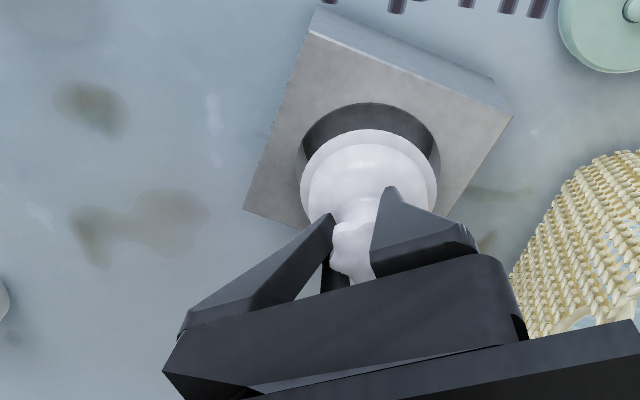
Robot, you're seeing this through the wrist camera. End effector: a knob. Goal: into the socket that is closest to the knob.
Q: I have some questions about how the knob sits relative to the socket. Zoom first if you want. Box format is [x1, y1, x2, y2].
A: [230, 30, 490, 290]
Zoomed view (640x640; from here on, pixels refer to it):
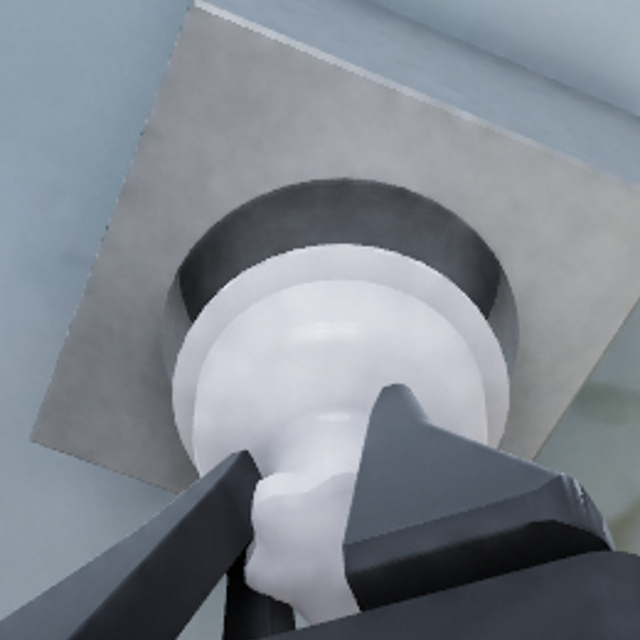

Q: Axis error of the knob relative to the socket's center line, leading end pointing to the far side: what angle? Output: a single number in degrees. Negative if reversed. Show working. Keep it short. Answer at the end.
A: Leading end at (338, 394)
30 mm back along its center line: (337, 502)
If it were straight, that would be at (339, 507)
The difference has a component of 4.8 px to the near side
At about 5.73 px/mm, that's 4.8 / 5.73 = 0.8 mm
Its tail end leans asin(0.8 / 30) = 2° that way, so its leading end points to the far side
Answer: 2

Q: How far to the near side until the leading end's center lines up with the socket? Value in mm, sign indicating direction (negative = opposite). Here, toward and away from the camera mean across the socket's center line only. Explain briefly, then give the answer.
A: Leading end at (338, 394), socket at (338, 345)
Gap along the axis ≈ 5.2 mm
Pushed straight in, it lands at (338, 377)
Its miss has a component of 32.0 px to the far side
Scale that way ≈ 5.32 px/mm
Offset = 32.0 / 5.32 = 6.0 mm
Answer: 6.0

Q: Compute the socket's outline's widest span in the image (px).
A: 356 px

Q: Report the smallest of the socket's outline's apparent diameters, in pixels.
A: 309 px

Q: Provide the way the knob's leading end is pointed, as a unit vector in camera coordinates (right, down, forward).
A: [0.08, -0.52, 0.85]

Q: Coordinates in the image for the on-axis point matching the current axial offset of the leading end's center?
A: (338, 361)
